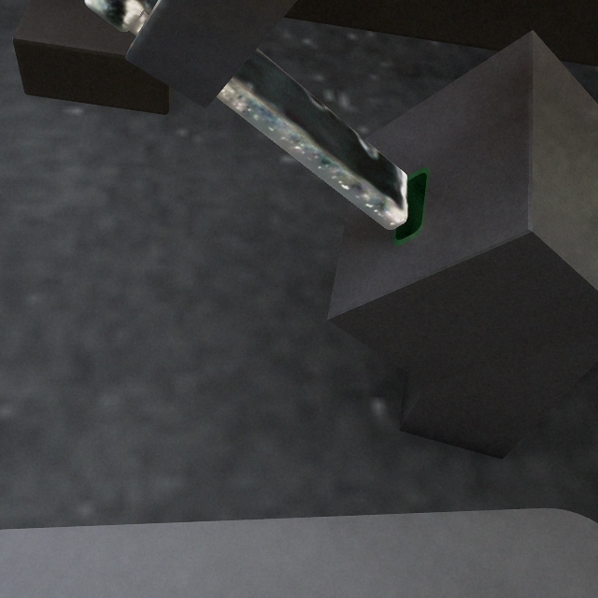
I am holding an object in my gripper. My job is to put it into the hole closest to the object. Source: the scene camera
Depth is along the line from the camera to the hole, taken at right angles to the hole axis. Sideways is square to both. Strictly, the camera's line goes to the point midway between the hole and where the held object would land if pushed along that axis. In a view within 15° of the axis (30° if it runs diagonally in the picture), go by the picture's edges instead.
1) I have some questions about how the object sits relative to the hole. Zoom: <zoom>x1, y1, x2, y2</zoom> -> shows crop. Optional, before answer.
<zoom>200, 0, 490, 290</zoom>
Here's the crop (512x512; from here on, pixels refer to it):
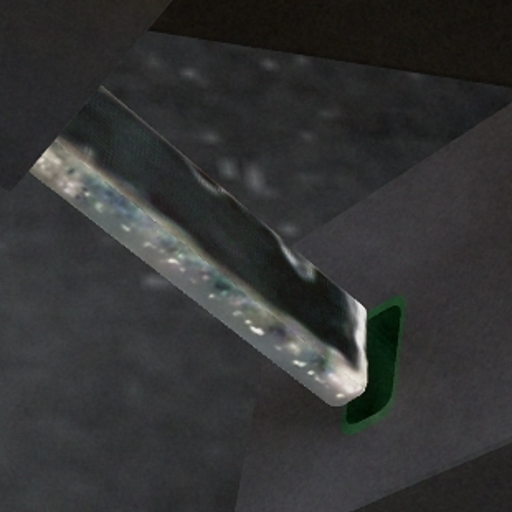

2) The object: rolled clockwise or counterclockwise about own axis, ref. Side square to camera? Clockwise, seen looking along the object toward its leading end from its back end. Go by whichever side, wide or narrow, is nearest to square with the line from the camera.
Clockwise

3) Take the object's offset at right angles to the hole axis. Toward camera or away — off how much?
1.3 mm away from the camera.

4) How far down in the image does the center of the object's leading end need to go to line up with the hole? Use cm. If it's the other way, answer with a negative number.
-0.16

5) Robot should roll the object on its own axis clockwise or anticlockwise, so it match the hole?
clockwise
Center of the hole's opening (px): [373, 363]
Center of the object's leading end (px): [355, 361]
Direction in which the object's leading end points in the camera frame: [0.74, 0.48, 0.46]
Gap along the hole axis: 0.22 cm
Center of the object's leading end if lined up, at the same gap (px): [364, 356]
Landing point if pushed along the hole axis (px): [364, 368]
